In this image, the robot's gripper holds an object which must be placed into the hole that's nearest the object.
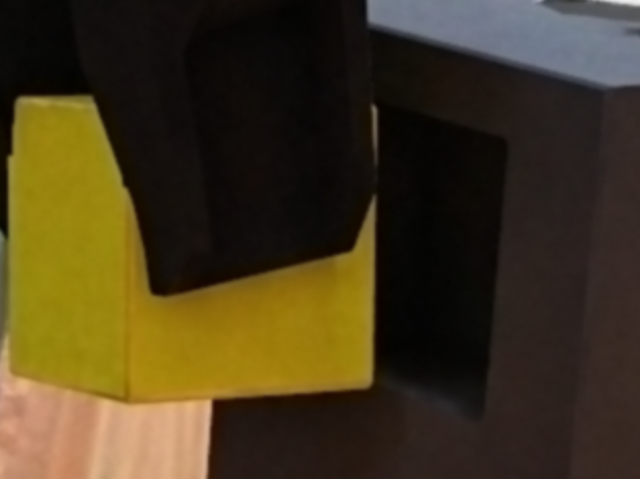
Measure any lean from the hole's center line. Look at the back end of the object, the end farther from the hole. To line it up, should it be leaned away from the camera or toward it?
Toward it
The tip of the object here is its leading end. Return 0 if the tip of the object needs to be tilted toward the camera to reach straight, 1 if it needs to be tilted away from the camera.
1
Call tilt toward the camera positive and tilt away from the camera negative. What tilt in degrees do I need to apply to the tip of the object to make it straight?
-7.8°
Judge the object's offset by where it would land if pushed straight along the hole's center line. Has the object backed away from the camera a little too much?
Yes
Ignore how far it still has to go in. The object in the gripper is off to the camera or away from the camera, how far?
Away from the camera, 8.6 mm.
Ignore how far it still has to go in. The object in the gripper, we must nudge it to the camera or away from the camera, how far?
To the camera, 8.6 mm.
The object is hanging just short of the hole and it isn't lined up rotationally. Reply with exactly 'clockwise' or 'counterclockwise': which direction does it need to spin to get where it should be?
clockwise
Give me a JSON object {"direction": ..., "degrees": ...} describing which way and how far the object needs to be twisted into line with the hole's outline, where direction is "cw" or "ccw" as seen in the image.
{"direction": "cw", "degrees": 8.5}
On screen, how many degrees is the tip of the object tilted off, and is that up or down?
3.2°, down
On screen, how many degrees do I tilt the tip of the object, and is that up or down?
3.2°, up
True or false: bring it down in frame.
True
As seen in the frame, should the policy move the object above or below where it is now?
Below
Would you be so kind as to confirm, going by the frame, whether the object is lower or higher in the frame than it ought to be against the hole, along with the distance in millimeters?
Higher, 2.9 mm
